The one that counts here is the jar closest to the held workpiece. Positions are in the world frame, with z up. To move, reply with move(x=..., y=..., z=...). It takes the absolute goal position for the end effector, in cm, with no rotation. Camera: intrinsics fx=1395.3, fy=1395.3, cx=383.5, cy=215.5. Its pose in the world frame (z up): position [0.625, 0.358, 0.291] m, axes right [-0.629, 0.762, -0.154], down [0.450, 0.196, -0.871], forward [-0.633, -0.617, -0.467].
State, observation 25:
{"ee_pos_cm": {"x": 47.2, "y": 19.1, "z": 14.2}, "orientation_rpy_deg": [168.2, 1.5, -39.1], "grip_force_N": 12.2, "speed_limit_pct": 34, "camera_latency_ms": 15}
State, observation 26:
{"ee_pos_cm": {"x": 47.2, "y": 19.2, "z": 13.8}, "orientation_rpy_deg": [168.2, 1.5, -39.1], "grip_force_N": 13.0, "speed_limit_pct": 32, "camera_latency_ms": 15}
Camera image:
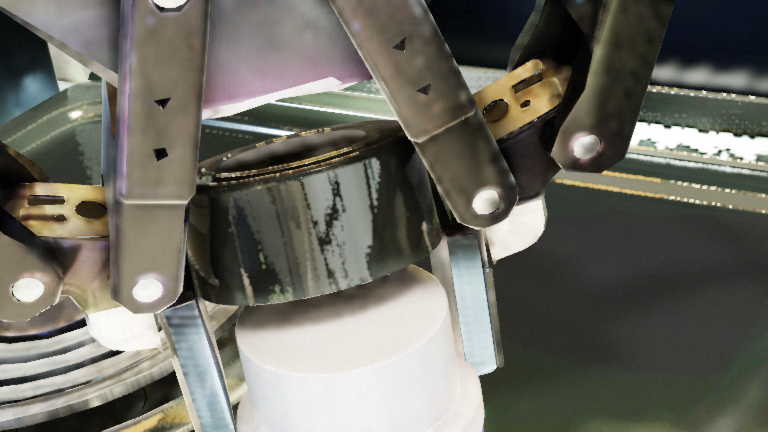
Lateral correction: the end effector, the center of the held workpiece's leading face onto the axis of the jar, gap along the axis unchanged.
move(x=47.4, y=19.6, z=13.8)
